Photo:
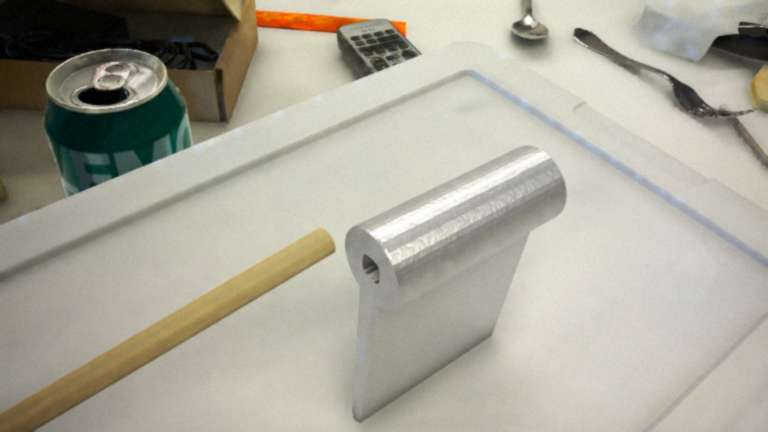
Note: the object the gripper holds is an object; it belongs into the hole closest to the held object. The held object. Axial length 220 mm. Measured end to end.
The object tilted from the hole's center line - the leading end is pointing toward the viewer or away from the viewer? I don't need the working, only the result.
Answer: toward
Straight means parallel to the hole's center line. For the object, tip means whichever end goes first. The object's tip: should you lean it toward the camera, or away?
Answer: away
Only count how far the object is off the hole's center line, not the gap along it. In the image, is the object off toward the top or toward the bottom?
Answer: Top
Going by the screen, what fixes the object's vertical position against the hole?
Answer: Bring it lower
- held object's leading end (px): (328, 238)
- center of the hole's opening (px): (370, 268)
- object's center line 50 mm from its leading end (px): (93, 377)
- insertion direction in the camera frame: [0.79, -0.38, 0.48]
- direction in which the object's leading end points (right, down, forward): [0.81, -0.48, 0.35]
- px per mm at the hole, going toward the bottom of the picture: 4.8
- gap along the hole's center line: 6 mm
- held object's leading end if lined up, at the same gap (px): (347, 281)
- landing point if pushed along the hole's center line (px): (353, 227)
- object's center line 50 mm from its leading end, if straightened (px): (82, 357)
